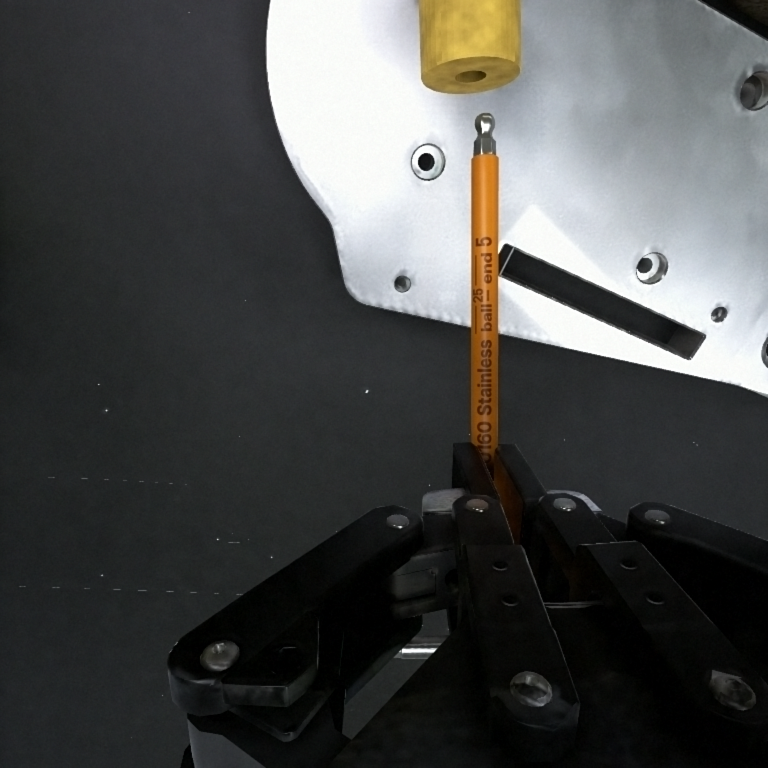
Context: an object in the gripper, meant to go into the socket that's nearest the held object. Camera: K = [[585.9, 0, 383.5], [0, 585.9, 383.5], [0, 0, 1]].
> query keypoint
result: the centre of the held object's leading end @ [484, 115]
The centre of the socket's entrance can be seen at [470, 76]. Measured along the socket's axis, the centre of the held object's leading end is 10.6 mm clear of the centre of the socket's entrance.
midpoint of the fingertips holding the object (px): [482, 474]
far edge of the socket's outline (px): [470, 82]
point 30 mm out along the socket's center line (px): [472, 187]
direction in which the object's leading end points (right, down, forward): [-0.01, -1.00, -0.08]
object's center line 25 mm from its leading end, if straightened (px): [486, 206]

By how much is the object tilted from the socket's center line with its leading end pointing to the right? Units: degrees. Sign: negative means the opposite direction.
1

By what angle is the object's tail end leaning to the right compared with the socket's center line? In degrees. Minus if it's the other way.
-1

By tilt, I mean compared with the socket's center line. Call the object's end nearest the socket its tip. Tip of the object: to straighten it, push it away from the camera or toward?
Toward

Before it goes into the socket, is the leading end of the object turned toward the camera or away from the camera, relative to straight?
away
